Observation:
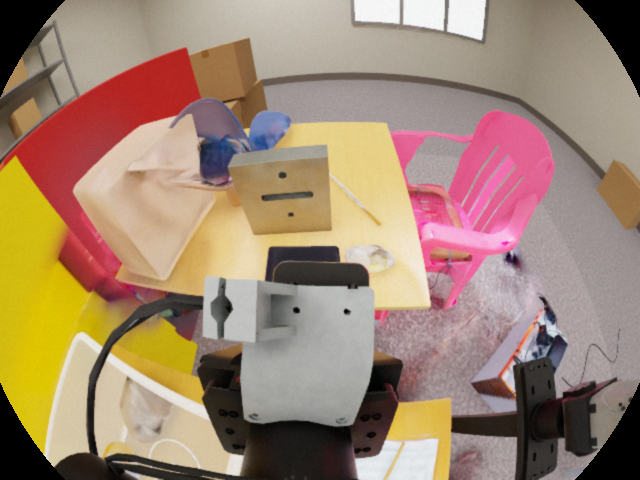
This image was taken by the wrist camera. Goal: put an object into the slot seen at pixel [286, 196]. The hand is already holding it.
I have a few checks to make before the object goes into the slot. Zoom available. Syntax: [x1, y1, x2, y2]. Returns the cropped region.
[210, 110, 380, 280]
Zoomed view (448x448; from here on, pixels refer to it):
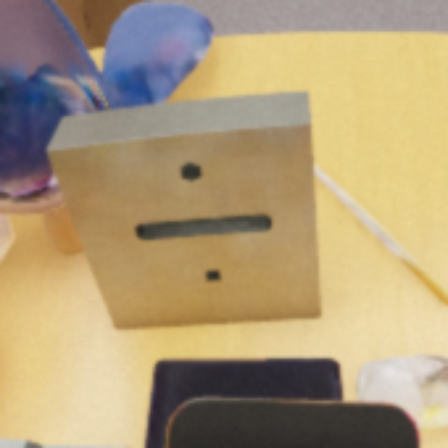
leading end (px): (246, 362)
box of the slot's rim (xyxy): [136, 214, 271, 240]
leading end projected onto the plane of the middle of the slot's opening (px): (254, 189)

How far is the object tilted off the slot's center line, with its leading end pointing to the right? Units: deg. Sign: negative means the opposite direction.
-1.2

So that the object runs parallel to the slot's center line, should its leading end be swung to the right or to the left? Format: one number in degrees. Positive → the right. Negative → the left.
1.2

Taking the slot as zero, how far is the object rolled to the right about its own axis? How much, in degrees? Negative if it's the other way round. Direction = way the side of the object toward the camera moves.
5.5

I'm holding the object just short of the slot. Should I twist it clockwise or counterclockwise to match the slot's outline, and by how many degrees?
Counterclockwise, 5.5 degrees.

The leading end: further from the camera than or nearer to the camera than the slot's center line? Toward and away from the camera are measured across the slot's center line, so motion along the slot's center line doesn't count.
nearer

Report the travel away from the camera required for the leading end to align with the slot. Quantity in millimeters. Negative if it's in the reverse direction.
30.1
